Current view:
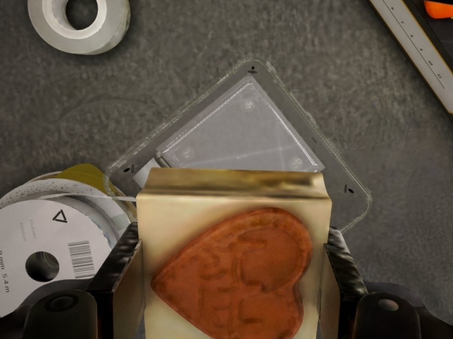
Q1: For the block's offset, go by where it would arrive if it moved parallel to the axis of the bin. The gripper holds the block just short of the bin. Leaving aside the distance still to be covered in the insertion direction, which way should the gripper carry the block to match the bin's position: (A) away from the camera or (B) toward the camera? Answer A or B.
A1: A
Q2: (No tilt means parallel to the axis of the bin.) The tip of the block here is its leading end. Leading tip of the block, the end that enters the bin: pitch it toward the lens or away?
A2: Away
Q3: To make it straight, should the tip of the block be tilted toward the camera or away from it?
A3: The tip should be tilted 12° away from the camera.
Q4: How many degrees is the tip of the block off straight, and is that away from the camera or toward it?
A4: 12°, toward the camera
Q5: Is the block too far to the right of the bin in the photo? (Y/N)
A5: N
